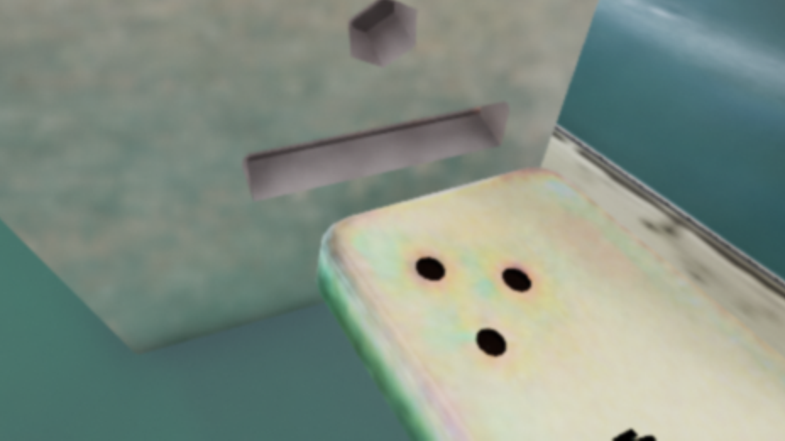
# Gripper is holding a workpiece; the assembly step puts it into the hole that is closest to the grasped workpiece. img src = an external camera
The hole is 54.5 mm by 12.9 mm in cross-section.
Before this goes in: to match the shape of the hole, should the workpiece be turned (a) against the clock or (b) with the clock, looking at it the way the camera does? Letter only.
a
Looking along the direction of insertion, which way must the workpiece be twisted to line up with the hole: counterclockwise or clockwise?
counterclockwise
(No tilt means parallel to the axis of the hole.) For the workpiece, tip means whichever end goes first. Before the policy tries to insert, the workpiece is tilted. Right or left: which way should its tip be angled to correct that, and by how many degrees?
Right, 14.5 degrees
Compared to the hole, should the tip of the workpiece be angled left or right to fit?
Right.
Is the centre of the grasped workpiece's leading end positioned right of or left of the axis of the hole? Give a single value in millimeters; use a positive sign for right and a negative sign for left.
5
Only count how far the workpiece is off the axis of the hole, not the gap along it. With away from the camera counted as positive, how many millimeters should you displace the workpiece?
6 mm
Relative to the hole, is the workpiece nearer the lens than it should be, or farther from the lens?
Nearer
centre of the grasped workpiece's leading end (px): (441, 202)
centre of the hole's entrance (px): (384, 150)
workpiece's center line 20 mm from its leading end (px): (524, 291)
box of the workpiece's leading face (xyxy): [314, 159, 540, 258]
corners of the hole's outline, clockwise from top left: (238, 155), (512, 99), (500, 145), (253, 201)
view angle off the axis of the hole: 46.7°
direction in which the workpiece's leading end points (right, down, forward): [-0.55, -0.63, 0.55]
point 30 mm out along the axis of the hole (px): (438, 272)
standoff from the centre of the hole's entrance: 21 mm
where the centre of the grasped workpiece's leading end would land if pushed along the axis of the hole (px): (400, 120)
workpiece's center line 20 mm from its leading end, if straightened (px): (493, 307)
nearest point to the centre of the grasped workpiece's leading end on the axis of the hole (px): (420, 232)
